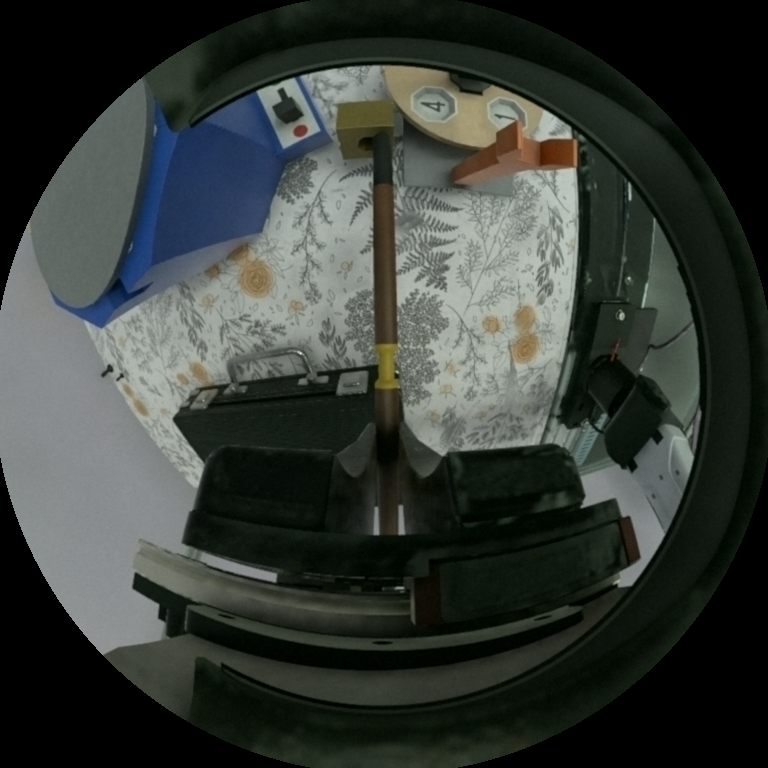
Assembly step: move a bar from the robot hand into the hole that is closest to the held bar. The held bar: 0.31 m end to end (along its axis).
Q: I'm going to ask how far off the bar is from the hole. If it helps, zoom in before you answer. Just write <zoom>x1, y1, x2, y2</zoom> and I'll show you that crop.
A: <zoom>330, 90, 430, 190</zoom>
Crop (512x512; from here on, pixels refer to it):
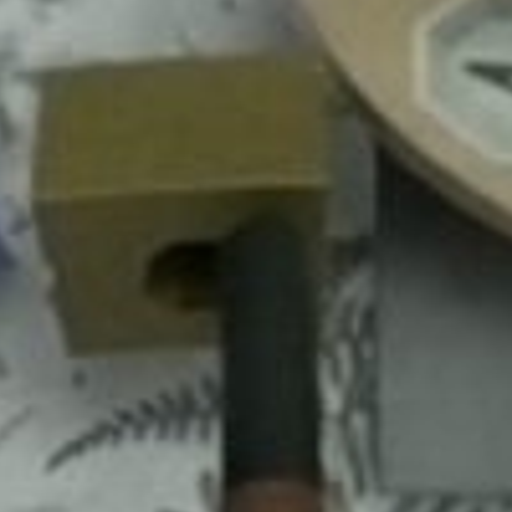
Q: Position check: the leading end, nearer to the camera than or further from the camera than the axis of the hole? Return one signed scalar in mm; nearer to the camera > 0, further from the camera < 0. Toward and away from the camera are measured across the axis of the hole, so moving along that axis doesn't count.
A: 11
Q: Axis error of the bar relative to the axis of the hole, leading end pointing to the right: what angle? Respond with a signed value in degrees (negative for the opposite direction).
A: 0.4
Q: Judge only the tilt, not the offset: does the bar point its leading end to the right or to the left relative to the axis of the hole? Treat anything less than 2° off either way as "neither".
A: neither
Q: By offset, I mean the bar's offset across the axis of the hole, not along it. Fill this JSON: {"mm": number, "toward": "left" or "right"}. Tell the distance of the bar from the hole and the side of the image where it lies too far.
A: {"mm": 9, "toward": "right"}
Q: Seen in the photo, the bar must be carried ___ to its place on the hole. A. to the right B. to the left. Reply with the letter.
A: B
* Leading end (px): (266, 234)
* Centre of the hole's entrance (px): (200, 276)
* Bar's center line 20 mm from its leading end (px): (268, 333)
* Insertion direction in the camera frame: [-0.02, -0.99, -0.10]
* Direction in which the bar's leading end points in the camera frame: [-0.02, -1.00, -0.10]
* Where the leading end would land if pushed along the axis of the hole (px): (266, 224)
